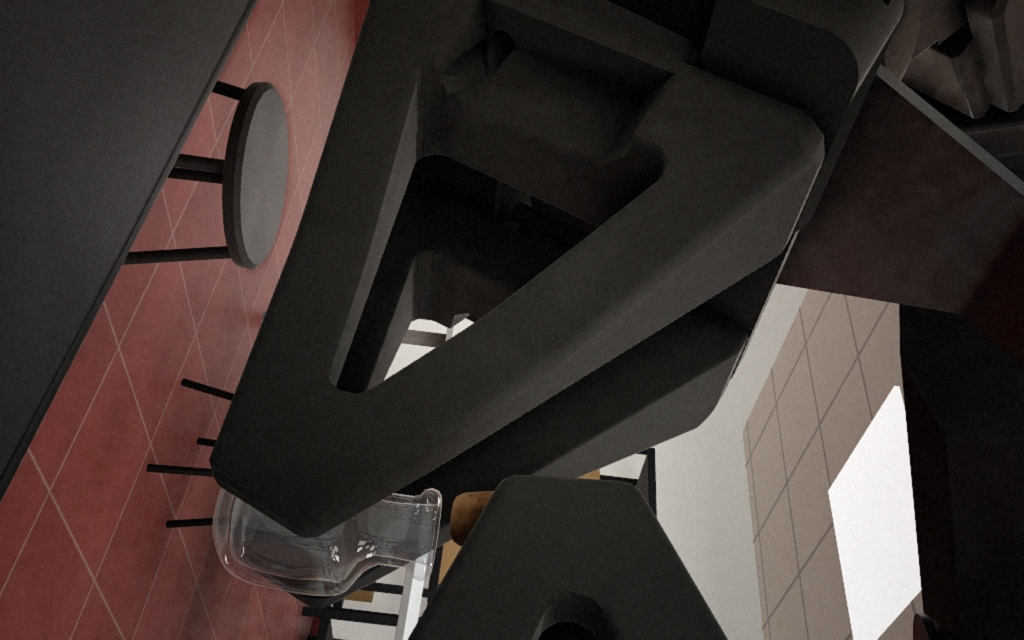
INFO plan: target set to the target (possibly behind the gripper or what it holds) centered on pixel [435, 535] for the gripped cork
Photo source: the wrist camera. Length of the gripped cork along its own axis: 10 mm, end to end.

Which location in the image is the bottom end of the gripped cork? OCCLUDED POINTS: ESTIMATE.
x=453, y=517

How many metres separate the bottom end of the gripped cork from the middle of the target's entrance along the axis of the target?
0.0020 m

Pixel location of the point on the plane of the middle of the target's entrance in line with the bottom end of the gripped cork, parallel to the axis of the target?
x=434, y=515

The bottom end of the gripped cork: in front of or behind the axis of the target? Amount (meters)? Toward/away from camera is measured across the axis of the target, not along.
Hard to tell from this view: probably between 0.0130 m in front and 0.0000 m. I'd look again from closer, or from another side.

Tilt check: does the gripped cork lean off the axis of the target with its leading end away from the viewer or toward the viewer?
away

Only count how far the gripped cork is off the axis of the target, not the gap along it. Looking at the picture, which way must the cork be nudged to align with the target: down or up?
Down
